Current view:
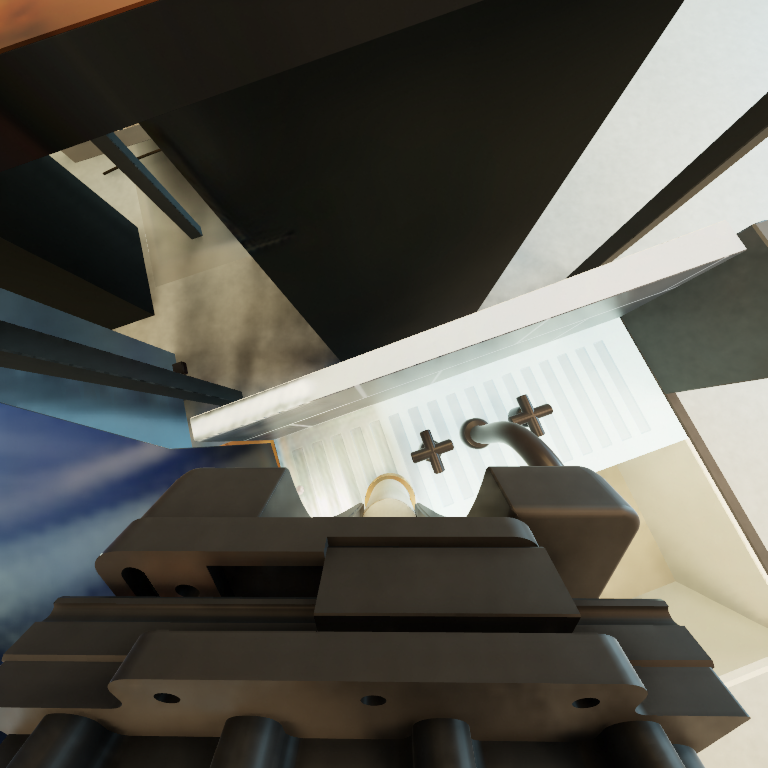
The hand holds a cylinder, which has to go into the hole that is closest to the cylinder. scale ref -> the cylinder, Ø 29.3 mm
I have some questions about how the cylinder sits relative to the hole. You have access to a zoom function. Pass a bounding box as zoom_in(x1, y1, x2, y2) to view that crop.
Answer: zoom_in(340, 460, 440, 560)
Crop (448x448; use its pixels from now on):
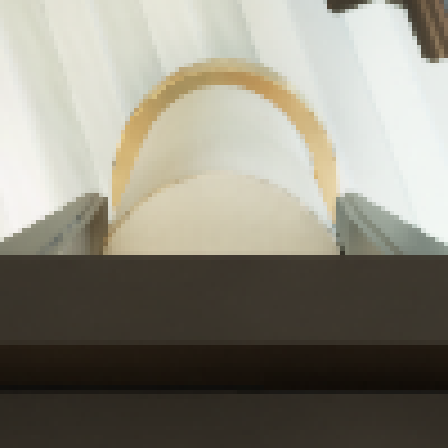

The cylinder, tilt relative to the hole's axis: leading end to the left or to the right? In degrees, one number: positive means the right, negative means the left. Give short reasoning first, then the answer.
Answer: Leading end at (222, 172)
50 mm back along its center line: (222, 237)
If it were straight, that would be at (216, 255)
The difference has a component of 5.7 px to the right
At about 7.36 px/mm, that's 5.7 / 7.36 = 0.8 mm
Its tail end leans asin(0.8 / 50) = 1° that way, so its leading end points to the left
=> -1

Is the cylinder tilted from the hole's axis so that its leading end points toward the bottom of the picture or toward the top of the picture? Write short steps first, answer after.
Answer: Leading end at (222, 172)
50 mm back along its center line: (222, 237)
If it were straight, that would be at (216, 255)
The difference has a component of 17.8 px toward the top of the picture
At about 7.91 px/mm, that's 17.8 / 7.91 = 2.3 mm
Its tail end leans asin(2.3 / 50) = 3° that way, so its leading end points toward the bottom of the picture
=> Down

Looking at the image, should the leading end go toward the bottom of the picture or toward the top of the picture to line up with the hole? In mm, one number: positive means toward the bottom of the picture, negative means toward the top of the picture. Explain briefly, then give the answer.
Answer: Leading end at (222, 172), hole at (225, 188)
Gap along the axis ≈ 1.4 mm
Pushed straight in, it lands at (222, 170)
Its miss has a component of 17.4 px toward the top of the picture
Scale that way ≈ 6.01 px/mm
Offset = 17.4 / 6.01 = 2.9 mm
=> 2.9

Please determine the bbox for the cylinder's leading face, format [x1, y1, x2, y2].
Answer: [139, 84, 305, 263]

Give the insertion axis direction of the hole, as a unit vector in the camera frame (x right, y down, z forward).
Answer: [0.04, 0.19, 0.98]

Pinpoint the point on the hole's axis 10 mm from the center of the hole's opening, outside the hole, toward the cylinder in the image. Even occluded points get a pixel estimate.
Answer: (224, 202)

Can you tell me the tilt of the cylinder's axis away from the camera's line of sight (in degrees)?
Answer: 9 degrees

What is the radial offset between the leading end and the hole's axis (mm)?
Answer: 2.9 mm
